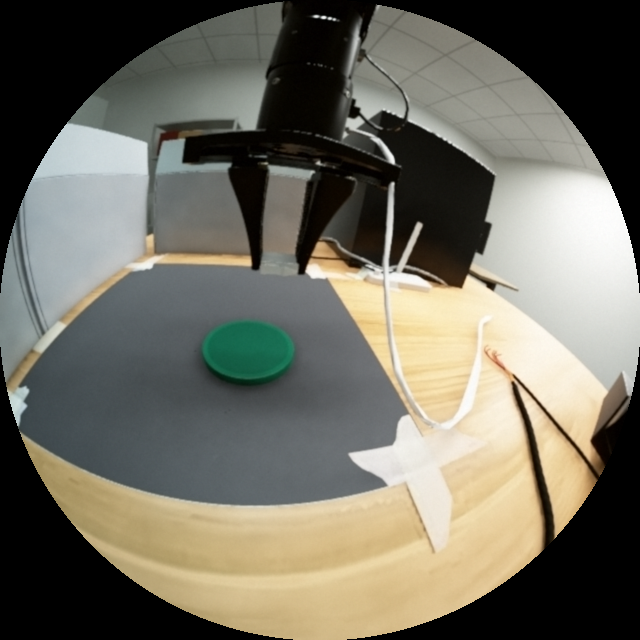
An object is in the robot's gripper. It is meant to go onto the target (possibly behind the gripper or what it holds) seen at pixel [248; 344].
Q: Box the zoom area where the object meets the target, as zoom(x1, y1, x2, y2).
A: zoom(180, 180, 430, 430)
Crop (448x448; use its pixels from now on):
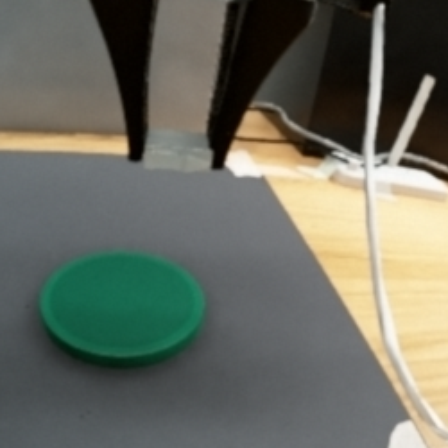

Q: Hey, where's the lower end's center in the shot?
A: [176, 159]

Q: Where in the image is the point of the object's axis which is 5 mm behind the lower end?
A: [177, 148]

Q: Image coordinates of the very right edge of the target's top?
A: [204, 298]

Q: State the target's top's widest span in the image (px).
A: 165

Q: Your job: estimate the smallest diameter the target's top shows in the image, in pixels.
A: 105

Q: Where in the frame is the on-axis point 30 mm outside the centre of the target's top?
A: [121, 245]

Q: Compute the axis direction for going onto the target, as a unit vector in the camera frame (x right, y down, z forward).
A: [-0.18, 0.85, 0.49]

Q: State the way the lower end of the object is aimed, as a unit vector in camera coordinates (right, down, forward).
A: [-0.19, 0.82, 0.54]

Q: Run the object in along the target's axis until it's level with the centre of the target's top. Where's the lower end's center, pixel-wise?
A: [163, 304]

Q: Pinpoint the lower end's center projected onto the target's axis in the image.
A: [125, 151]

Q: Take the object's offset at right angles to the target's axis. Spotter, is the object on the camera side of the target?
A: Yes

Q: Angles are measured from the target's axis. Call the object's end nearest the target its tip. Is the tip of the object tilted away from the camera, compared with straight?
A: Yes

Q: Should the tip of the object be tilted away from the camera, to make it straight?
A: No

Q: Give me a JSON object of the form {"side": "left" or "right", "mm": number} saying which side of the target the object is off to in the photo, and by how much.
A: {"side": "right", "mm": 21.6}

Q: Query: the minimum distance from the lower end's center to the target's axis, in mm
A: 22.4

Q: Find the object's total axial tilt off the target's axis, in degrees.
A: 3.5
